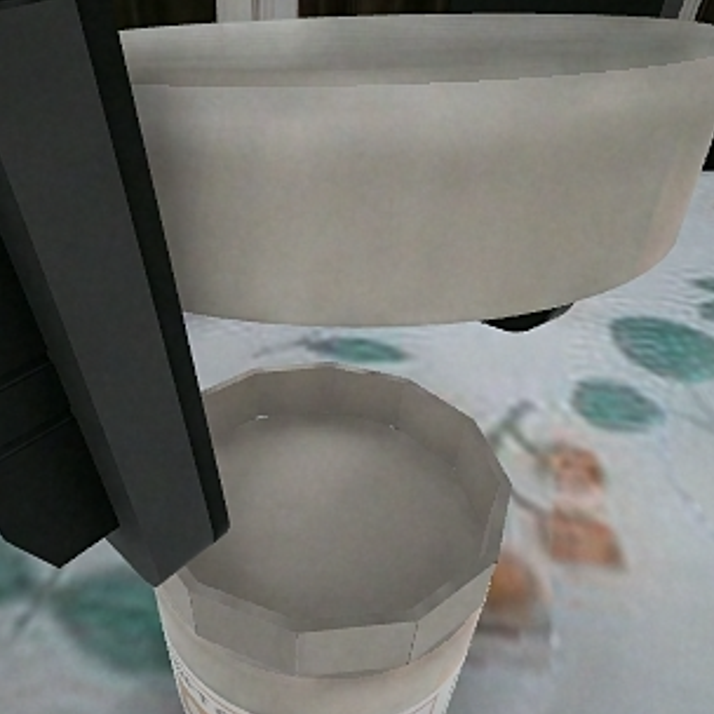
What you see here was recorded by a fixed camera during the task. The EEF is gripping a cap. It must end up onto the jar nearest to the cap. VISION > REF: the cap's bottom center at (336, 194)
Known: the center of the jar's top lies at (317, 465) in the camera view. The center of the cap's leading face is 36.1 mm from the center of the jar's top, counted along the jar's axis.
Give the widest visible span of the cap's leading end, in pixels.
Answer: 642
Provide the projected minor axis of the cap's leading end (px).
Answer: 195
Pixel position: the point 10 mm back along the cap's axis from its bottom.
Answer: (342, 73)
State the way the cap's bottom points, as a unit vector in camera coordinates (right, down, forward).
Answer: [0.03, 0.81, 0.58]
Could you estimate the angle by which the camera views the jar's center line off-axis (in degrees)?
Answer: 45
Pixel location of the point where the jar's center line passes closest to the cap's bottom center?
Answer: (329, 193)
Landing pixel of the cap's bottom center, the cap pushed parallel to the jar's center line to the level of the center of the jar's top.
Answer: (322, 468)
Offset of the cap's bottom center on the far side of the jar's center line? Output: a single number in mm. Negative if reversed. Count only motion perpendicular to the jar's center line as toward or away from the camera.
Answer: -0.4
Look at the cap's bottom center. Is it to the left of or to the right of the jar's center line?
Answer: Right
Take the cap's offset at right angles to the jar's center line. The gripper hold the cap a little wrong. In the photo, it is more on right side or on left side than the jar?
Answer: Right side
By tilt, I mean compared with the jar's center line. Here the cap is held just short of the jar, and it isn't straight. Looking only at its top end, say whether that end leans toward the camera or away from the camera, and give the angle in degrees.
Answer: Away from the camera, 4°
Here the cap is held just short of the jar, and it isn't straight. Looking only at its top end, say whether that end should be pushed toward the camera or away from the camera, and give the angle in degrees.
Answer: Toward the camera, 4°
